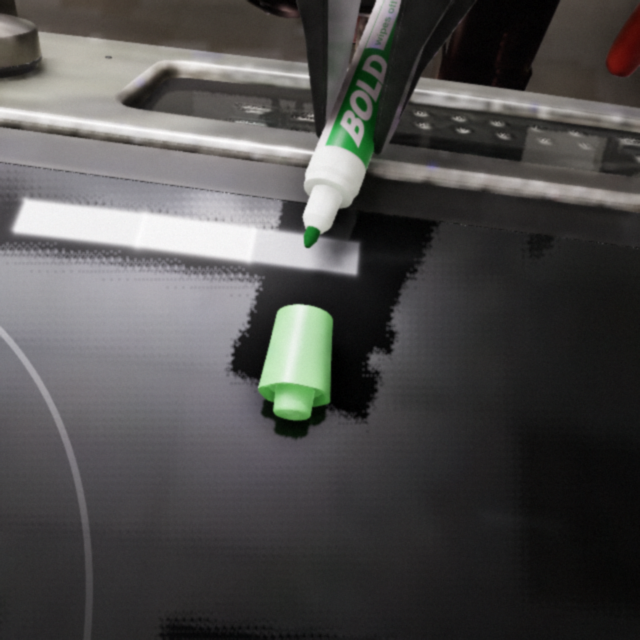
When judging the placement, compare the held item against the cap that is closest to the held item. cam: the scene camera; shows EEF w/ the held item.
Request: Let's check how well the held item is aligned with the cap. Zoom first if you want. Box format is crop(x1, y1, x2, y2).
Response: crop(180, 170, 400, 390)
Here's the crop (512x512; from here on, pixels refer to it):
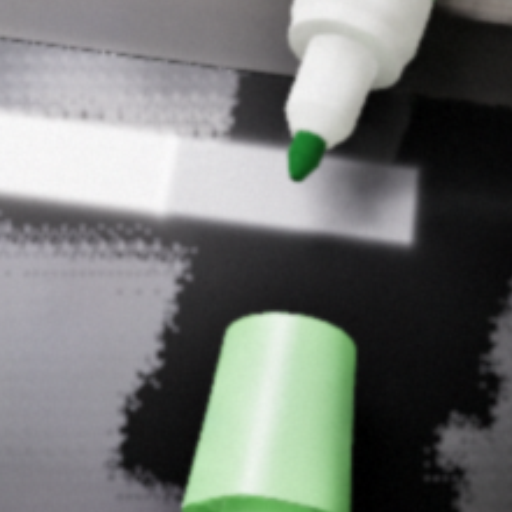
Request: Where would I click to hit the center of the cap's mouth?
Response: x=290, y=344
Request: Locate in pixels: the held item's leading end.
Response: x=295, y=179
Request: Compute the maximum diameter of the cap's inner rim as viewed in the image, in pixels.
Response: 118 px
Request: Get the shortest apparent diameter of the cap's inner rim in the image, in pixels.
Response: 52 px
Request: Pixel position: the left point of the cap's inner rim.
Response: x=231, y=335
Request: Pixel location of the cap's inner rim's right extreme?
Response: x=349, y=352
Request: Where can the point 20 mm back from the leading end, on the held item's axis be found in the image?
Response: x=346, y=49
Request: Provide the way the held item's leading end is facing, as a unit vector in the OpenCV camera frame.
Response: [-0.33, 0.90, -0.30]
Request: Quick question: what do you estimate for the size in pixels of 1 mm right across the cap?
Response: 8.4
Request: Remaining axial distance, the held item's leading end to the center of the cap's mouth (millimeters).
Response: 24 mm
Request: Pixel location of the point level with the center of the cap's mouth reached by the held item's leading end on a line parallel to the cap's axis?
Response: x=271, y=345
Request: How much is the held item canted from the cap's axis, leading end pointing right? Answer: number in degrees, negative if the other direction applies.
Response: -12
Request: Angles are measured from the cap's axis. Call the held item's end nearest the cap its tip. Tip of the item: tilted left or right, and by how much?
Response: Left by 12°
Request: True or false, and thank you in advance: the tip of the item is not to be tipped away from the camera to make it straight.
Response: True
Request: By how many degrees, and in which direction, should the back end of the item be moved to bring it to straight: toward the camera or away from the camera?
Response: 9°, away from the camera
